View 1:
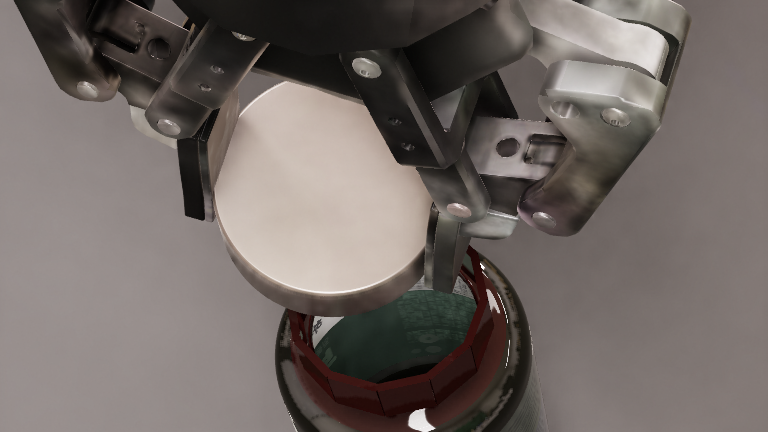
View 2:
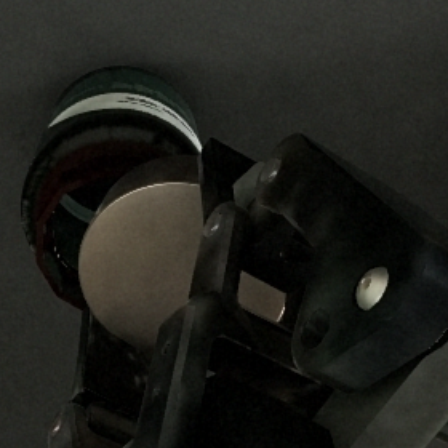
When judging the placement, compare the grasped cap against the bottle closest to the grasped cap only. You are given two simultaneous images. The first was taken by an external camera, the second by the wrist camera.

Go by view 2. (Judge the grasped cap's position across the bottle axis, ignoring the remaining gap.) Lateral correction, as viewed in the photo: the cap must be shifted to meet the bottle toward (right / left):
Left
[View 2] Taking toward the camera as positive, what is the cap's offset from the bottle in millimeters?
5 mm
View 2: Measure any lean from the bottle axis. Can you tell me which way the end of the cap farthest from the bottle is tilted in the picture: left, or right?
Left
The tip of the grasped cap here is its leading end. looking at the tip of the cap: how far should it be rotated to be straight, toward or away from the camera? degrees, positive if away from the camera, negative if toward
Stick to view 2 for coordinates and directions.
+3°
